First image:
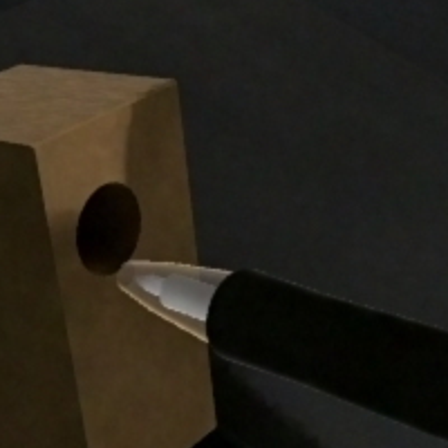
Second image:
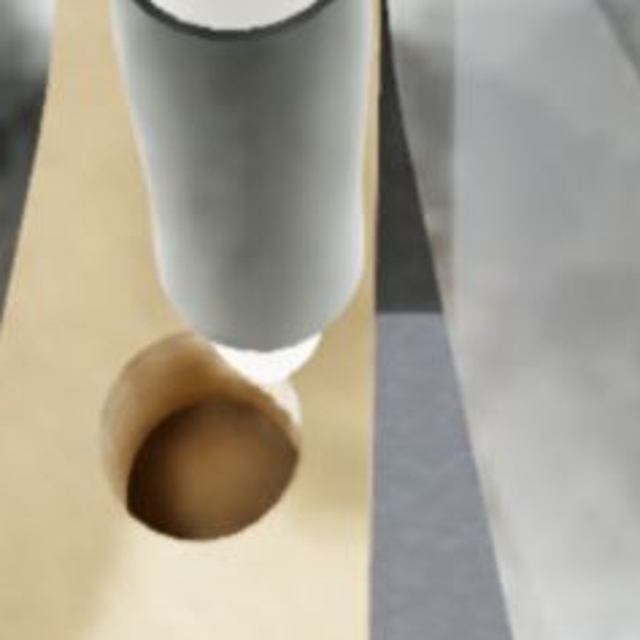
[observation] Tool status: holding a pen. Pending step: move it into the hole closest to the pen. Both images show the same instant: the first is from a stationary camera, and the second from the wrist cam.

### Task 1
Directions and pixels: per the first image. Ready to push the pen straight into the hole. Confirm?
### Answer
Not yet. Swing the pen's rear end 4° toward the top of the picture and 2° nearer to the camera, pivoting on its leading end. Move the pen 5.4 mm toward the top of the picture and 1.8 mm further from the camera. Then slide it straight in.
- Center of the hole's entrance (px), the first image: [109, 229]
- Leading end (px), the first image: [125, 274]
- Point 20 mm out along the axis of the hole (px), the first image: [229, 255]
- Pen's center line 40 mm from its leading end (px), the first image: [403, 369]
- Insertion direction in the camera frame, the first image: [-0.76, -0.20, 0.62]
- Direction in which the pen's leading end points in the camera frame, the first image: [-0.77, -0.27, 0.58]
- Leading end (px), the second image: [268, 353]
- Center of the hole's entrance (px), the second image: [200, 433]
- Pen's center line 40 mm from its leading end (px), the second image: [245, 77]
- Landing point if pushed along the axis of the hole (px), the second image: [271, 376]
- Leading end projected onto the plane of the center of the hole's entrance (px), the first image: [91, 266]
